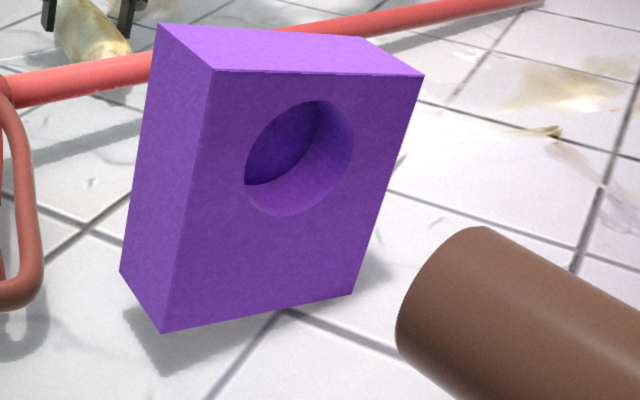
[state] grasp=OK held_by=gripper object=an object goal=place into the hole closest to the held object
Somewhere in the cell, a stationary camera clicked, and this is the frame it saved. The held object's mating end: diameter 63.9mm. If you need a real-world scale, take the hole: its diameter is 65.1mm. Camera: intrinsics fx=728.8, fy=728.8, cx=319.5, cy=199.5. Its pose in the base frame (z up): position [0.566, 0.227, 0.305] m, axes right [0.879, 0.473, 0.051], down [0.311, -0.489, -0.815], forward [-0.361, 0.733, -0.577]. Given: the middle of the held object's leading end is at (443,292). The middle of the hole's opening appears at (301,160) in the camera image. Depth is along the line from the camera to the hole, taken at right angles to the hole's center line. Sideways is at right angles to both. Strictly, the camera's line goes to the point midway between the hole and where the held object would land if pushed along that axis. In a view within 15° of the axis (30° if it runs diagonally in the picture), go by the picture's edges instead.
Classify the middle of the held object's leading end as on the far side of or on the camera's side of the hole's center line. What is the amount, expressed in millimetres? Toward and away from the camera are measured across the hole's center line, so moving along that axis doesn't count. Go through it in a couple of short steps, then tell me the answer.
Leading end at (443,292), hole at (301,160)
Gap along the axis ≈ 106.6 mm
Pushed straight in, it lands at (301,168)
Its miss has a component of 5.1 px away from the camera
Scale that way ≈ 1.39 px/mm
Offset = 5.1 / 1.39 = 3.7 mm
=> far side, 3.7 mm
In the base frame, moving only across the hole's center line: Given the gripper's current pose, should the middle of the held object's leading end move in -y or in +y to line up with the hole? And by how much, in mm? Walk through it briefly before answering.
Move down in the image ≈ -2.8 mm, along [-0.35, -0.66, -0.66]
Move away from the camera ≈ -3.7 mm, along [0.31, 0.58, -0.75]
y: -2.8 × -0.66 + -3.7 × 0.58 = -0.3 mm
=> -y, 0.3 mm
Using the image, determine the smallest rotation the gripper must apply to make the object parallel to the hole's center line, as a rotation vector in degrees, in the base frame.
[0, 0, -10]
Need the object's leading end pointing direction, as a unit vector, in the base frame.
[-0.95, 0.30, -0.01]
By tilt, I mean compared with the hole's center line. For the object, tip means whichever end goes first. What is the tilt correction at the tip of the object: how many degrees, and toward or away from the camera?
6° away from the camera
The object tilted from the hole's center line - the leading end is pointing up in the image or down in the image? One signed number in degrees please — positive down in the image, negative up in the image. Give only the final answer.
8
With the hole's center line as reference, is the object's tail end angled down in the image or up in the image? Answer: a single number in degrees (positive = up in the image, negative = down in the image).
8
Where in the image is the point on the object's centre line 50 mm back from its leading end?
(551,361)
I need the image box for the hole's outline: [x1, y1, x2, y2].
[244, 100, 354, 216]
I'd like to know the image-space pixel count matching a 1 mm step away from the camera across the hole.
1.4
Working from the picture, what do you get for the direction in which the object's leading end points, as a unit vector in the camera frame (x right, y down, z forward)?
[-0.70, -0.44, 0.57]
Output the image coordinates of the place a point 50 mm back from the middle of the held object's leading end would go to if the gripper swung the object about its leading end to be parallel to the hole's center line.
(536,373)
